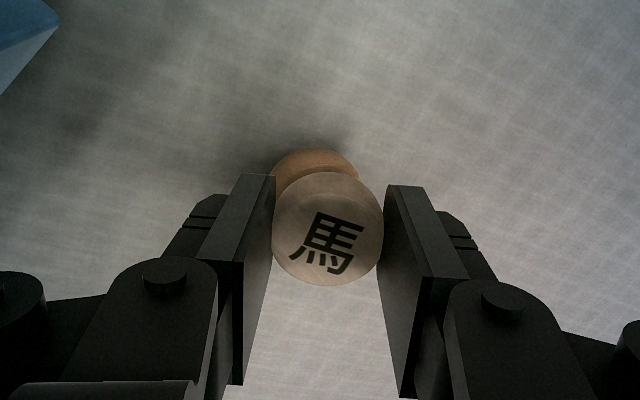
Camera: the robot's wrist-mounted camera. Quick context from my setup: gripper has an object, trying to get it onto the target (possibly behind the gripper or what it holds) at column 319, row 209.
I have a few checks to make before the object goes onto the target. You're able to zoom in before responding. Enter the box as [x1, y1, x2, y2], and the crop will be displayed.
[230, 100, 410, 280]
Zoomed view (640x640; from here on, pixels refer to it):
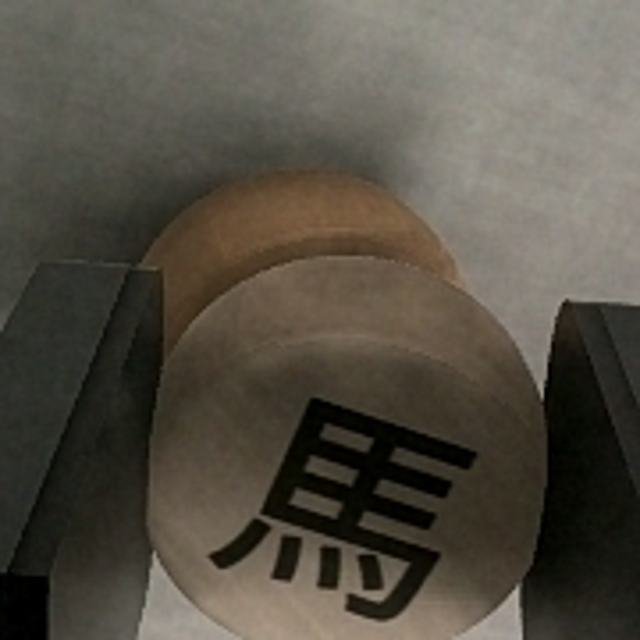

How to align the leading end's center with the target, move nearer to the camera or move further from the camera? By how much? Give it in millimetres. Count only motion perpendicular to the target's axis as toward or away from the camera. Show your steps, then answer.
Leading end at (347, 417), target at (316, 389)
Gap along the axis ≈ 7.4 mm
Pushed straight on, it lands at (321, 356)
Its miss has a component of 28.9 px nearer to the camera
Scale that way ≈ 11.8 px/mm
Offset = 28.9 / 11.8 = 2.4 mm
Answer: Further, 2.4 mm

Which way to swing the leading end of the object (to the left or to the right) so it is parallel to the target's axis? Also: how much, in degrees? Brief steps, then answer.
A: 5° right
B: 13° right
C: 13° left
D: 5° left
Leading end at (347, 417)
10 mm back along its center line: (343, 509)
If it were straight, that would be at (387, 511)
The difference has a component of 39.0 px to the left
At about 16.81 px/mm, that's 39.0 / 16.81 = 2.3 mm
Its back end leans asin(2.3 / 10) = 13° that way, so its leading end points to the right
Answer: C

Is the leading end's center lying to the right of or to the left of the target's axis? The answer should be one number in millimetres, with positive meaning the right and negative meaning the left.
1.2

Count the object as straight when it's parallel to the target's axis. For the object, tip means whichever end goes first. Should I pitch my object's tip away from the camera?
No.
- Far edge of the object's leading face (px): (401, 561)
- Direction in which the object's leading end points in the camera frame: [0.03, -0.51, 0.86]
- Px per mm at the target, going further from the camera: 11.6
